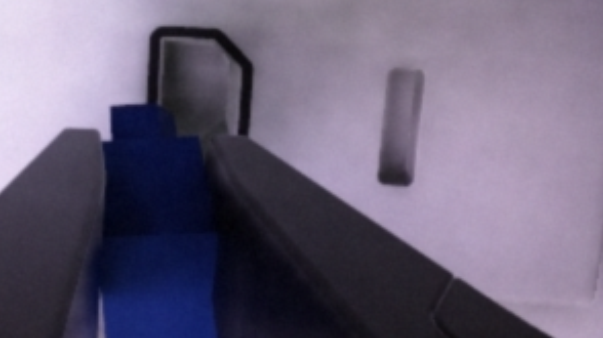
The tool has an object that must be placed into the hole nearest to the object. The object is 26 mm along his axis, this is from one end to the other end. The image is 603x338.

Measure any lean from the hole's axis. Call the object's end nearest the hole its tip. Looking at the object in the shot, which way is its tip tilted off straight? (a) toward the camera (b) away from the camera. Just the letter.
a
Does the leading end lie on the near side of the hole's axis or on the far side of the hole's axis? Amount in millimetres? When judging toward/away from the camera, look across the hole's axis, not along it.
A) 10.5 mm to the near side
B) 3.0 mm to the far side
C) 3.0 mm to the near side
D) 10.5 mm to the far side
B
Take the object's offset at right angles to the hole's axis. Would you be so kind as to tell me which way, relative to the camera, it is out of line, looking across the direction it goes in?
Away from the camera
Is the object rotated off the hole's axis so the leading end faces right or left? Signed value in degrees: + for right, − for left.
-3
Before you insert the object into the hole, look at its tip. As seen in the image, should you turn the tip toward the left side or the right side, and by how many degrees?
The right side, 3 degrees
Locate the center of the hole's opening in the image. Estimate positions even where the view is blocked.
[198, 107]
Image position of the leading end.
[144, 156]
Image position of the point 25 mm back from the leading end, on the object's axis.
[160, 303]
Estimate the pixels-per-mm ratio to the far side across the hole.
6.9
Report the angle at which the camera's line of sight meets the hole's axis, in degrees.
20°
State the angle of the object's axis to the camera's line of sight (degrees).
38°
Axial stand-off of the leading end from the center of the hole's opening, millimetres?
9.5 mm
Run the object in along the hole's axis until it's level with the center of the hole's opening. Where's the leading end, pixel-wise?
[145, 130]
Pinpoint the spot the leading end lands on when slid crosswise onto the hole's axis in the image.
[202, 132]
